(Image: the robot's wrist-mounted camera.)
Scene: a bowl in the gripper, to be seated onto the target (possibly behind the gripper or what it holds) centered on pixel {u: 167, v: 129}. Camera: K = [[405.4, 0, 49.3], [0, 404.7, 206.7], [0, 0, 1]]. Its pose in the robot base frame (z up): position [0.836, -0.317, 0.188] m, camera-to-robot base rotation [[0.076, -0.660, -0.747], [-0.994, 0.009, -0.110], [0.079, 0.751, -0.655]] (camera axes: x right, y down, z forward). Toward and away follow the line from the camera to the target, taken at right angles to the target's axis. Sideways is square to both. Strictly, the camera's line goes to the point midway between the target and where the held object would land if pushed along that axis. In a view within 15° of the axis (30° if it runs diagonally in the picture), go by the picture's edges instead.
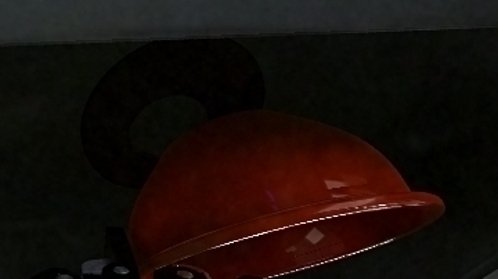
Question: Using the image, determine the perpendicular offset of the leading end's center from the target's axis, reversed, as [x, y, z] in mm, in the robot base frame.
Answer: [-7.3, 15.5, 0.0]
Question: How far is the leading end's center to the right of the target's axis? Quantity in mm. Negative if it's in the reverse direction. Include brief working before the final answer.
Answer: Leading end at x=219, y=145, target at x=167, y=129
Gap along the axis ≈ 20.2 mm
Pushed straight on, it lands at x=204, y=117
Its miss has a component of 37.9 px to the right
Scale that way ≈ 2.27 px/mm
Offset = 37.9 / 2.27 = 16.7 mm
Final answer: 16.7
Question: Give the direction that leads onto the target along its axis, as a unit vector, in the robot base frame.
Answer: [0.00, 0.00, -1.00]
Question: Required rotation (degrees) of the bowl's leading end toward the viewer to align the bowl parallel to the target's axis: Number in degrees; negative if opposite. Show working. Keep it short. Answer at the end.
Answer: If it were straight, the bowl would be seen about 48° from end-on
It's seen about 66° from end-on
Its back end leans 66 - 48 = 18° away from the viewer, so its leading end points toward the viewer
Final answer: -18
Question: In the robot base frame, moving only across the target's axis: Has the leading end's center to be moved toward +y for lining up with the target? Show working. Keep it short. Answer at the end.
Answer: Move to the right ≈ -16.7 mm, along [0.61, -0.80, 0.00]
Move away from the viewer ≈ -3.6 mm, along [-0.80, -0.61, 0.00]
y: -16.7 × -0.8 + -3.6 × -0.61 = 15.6 mm
Final answer: yes
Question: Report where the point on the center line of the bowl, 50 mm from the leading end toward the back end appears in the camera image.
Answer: x=260, y=254
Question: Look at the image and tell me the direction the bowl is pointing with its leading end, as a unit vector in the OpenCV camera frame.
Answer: [-0.16, -0.91, 0.38]
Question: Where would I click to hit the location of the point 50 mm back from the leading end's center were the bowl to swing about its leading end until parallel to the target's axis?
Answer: x=269, y=236
